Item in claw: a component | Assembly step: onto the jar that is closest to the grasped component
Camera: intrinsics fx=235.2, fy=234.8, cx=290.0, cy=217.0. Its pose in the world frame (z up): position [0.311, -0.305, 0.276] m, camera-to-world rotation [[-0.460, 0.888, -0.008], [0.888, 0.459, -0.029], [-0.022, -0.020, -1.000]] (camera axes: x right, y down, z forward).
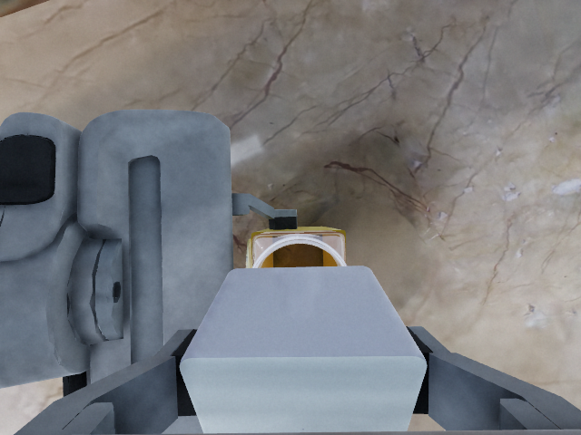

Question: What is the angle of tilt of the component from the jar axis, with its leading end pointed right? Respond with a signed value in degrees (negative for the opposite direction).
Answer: 1
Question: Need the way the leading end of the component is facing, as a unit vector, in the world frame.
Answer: [-0.39, -0.20, -0.90]
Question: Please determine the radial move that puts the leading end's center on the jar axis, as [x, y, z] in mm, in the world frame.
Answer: [-5.6, -2.7, 0.0]
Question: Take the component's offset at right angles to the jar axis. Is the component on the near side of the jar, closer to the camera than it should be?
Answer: No
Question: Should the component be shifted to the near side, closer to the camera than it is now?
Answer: Yes
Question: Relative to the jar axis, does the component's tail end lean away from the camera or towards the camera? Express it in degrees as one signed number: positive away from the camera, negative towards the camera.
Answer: 26
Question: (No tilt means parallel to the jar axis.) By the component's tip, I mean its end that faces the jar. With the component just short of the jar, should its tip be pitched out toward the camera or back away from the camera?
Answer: Back away from the camera
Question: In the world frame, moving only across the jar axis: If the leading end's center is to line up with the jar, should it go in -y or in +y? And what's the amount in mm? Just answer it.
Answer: 3 mm -y
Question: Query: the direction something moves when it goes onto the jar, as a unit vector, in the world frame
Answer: [0.00, 0.00, -1.00]
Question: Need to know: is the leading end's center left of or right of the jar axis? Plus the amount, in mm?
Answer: 1 mm left
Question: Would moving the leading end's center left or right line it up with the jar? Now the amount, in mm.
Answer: 1 mm right
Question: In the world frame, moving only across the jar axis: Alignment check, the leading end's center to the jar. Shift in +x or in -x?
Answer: -x
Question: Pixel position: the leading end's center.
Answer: (300, 320)
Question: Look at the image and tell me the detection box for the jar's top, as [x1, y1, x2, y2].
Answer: [248, 240, 352, 345]
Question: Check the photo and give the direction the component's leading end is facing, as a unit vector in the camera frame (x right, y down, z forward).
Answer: [0.02, -0.42, 0.91]
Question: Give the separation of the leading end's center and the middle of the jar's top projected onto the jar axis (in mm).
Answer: 15
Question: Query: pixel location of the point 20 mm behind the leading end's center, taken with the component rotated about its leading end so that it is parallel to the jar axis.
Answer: (302, 347)
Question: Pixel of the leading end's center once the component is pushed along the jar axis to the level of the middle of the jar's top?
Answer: (299, 306)
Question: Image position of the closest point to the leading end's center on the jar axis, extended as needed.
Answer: (301, 303)
